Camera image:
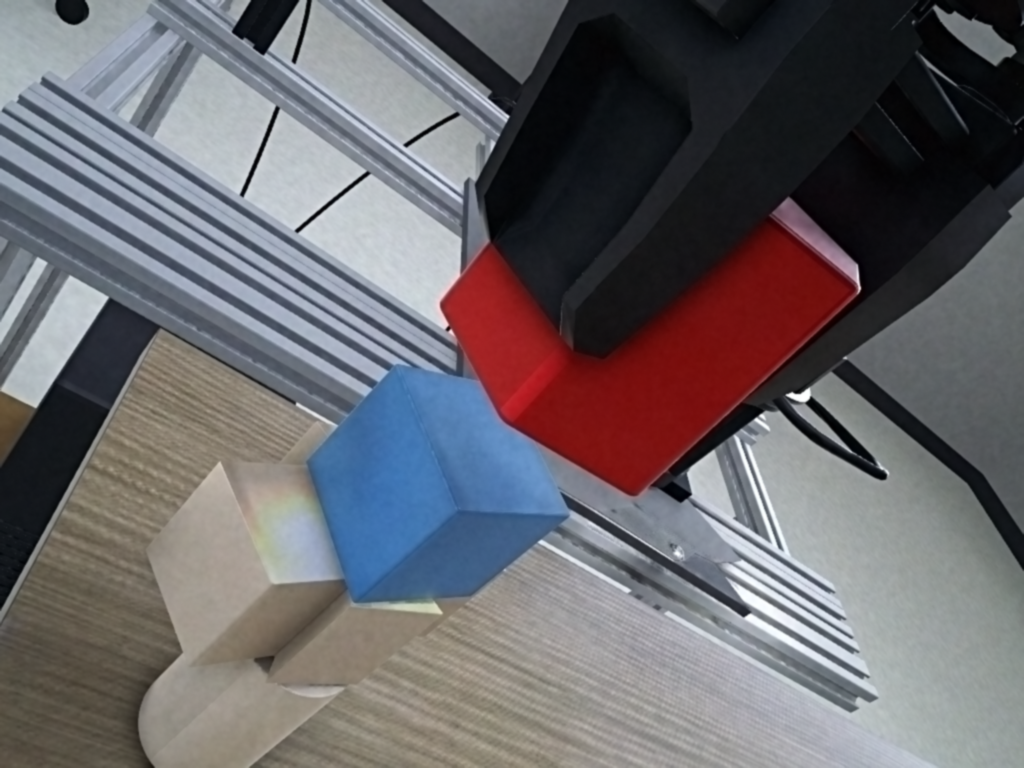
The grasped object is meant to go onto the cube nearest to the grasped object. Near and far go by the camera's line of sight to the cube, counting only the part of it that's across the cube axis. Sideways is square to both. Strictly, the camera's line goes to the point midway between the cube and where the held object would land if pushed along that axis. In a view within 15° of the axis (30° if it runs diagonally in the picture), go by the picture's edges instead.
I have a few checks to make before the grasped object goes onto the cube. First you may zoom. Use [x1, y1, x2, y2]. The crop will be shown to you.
[160, 178, 750, 768]
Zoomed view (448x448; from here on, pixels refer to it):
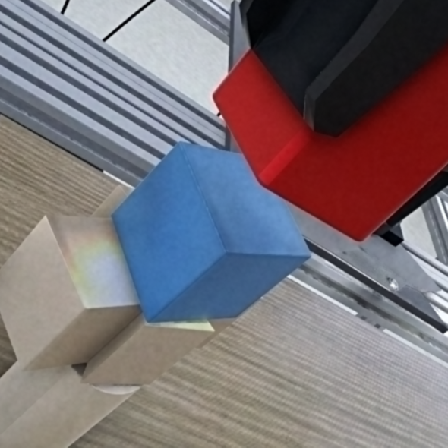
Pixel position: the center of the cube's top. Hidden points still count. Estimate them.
[247, 199]
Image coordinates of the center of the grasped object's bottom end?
[301, 154]
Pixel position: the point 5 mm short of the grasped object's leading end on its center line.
[317, 137]
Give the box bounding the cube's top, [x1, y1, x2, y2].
[177, 138, 314, 256]
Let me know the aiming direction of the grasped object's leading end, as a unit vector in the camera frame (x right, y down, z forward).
[-0.61, 0.67, 0.42]
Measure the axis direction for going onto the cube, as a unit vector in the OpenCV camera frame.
[-0.64, 0.62, 0.45]
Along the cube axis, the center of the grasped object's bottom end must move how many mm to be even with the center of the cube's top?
24 mm
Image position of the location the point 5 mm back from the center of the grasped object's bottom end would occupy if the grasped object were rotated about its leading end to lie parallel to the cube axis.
[318, 139]
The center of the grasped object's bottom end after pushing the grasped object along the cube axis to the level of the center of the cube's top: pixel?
[228, 222]
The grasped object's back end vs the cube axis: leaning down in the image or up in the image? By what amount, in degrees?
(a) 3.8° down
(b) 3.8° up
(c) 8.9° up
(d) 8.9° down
b
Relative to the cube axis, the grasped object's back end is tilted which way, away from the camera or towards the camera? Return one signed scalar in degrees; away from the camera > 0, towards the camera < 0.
2.0
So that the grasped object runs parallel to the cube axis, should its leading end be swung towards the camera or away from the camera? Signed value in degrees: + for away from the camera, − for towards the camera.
2.0
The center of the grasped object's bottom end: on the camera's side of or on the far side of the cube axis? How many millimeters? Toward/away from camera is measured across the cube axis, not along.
13 mm to the camera's side
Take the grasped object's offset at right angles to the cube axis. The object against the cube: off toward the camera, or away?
toward the camera
